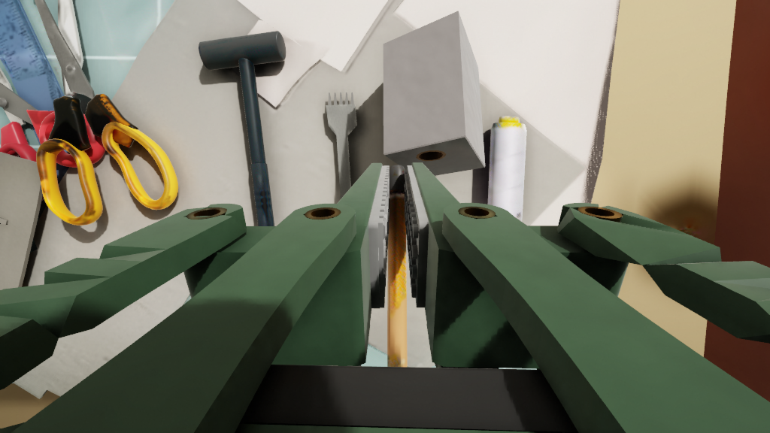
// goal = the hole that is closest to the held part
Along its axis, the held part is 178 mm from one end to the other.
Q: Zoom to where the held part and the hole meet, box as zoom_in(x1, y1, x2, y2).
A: zoom_in(310, 110, 470, 270)
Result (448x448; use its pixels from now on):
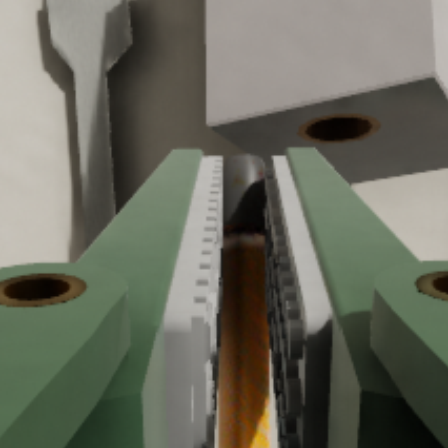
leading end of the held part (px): (243, 160)
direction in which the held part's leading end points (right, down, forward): [0.01, -0.98, 0.18]
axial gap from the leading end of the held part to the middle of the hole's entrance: 7.2 mm
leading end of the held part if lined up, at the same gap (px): (340, 169)
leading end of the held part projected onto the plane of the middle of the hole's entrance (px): (242, 119)
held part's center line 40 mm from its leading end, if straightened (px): (246, 407)
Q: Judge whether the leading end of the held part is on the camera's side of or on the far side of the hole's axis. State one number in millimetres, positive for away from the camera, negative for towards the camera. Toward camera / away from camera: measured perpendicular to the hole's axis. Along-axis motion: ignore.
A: -6.4
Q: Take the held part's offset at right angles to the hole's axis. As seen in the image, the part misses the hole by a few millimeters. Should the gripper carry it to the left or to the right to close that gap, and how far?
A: To the right, 16.0 mm
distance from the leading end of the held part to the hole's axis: 17.2 mm
